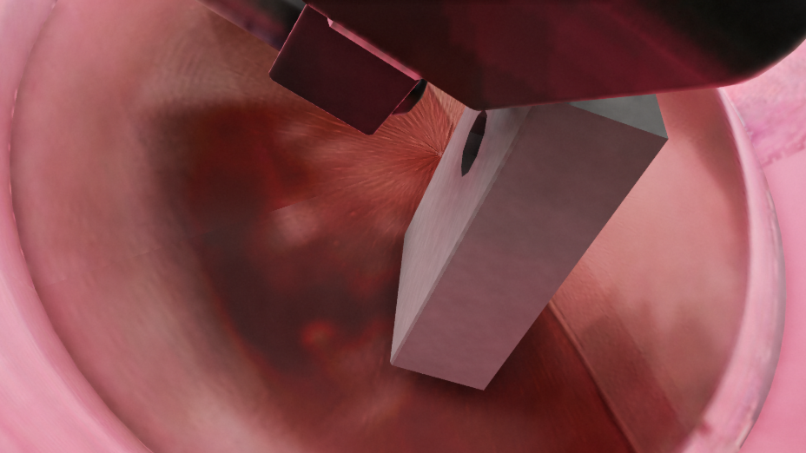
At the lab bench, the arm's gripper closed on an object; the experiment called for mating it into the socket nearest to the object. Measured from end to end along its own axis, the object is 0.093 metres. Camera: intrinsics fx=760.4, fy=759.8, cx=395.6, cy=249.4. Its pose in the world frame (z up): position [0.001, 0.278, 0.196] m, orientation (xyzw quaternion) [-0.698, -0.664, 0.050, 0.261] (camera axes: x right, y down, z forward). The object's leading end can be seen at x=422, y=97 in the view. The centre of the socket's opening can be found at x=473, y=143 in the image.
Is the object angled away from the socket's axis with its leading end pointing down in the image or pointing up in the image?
Down
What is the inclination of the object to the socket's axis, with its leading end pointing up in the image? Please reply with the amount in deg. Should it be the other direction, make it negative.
-13
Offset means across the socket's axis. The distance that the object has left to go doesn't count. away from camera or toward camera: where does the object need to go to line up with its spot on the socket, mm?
away from camera, 6.0 mm
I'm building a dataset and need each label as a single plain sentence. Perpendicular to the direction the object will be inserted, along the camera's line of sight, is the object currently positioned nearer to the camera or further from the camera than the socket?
It is positioned nearer to the camera.
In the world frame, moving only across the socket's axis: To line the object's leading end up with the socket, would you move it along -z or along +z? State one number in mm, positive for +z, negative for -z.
-8.0
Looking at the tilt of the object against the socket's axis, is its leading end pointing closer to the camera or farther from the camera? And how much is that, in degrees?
3° farther
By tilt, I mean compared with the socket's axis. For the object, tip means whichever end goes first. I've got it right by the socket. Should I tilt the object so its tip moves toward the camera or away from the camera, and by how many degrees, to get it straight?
Tip toward the camera, 3°
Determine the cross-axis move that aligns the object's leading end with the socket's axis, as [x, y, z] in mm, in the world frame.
[0.1, 0.0, -8.0]
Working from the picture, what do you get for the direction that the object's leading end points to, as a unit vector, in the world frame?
[0.42, 0.89, -0.18]
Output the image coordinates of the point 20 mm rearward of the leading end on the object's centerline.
x=330, y=40
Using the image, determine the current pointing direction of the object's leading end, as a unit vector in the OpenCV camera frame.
[0.85, 0.47, 0.24]
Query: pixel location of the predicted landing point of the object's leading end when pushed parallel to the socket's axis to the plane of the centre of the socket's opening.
x=488, y=119
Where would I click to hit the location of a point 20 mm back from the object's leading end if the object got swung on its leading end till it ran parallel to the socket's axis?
x=320, y=63
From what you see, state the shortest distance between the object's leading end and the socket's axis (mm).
8.0
